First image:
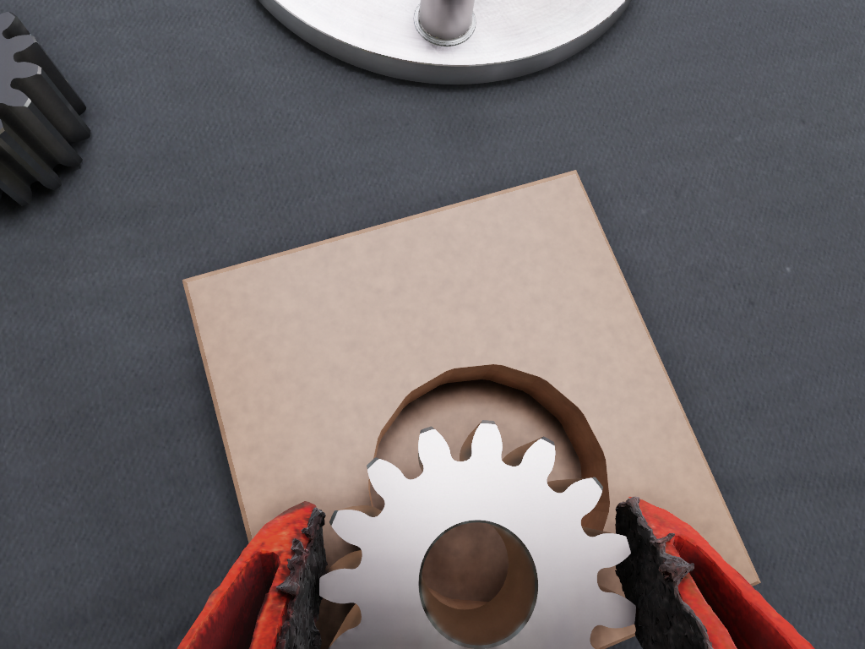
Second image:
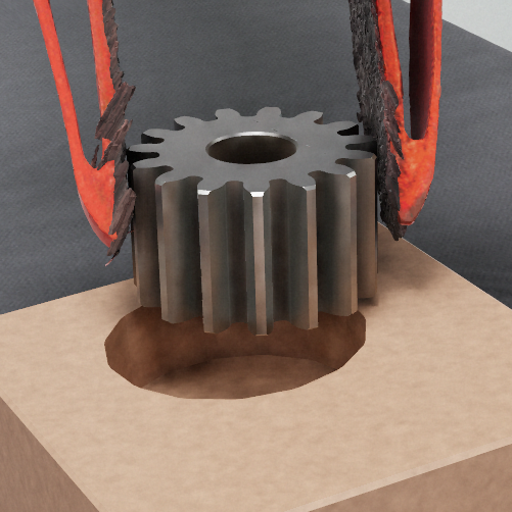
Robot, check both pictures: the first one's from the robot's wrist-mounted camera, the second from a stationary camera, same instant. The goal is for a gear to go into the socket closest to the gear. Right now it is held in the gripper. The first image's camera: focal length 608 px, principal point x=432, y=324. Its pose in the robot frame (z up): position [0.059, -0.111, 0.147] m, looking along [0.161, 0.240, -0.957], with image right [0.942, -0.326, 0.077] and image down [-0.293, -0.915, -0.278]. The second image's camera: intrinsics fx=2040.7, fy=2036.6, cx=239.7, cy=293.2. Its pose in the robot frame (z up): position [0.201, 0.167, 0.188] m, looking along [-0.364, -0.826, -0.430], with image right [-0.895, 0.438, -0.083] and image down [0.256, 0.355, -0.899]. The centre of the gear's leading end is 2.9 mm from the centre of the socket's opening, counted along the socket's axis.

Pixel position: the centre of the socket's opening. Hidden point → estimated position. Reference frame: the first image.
x=490, y=483
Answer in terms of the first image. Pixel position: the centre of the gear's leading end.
x=464, y=561
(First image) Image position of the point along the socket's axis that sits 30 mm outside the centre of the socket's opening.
x=528, y=476
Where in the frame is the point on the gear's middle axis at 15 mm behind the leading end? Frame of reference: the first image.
x=471, y=572
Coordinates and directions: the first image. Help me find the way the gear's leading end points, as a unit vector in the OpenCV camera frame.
[-0.02, 0.26, 0.96]
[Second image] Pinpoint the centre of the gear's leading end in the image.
x=256, y=284
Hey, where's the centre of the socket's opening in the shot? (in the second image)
x=235, y=336
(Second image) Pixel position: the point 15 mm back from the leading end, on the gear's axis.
x=253, y=204
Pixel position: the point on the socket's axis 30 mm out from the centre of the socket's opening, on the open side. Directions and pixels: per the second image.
x=219, y=171
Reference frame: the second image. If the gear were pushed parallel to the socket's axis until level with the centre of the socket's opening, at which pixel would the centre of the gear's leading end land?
x=257, y=299
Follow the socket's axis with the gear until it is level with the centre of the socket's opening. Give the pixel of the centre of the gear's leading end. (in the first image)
x=462, y=559
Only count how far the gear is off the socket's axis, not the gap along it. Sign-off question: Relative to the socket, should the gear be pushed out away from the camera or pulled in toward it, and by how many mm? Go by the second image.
In toward the camera, 13 mm
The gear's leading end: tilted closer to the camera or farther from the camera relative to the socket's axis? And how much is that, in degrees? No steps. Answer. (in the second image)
1° closer
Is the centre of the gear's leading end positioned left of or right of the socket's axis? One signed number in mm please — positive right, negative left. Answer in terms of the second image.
4
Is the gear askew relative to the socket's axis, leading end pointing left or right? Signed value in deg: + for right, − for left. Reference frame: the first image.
3
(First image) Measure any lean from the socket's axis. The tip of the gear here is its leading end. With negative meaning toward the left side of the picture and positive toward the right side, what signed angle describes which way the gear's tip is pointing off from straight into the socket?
+3°
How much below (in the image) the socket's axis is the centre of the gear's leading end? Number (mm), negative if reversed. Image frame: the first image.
13
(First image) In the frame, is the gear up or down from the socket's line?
It's down from the line in the frame.
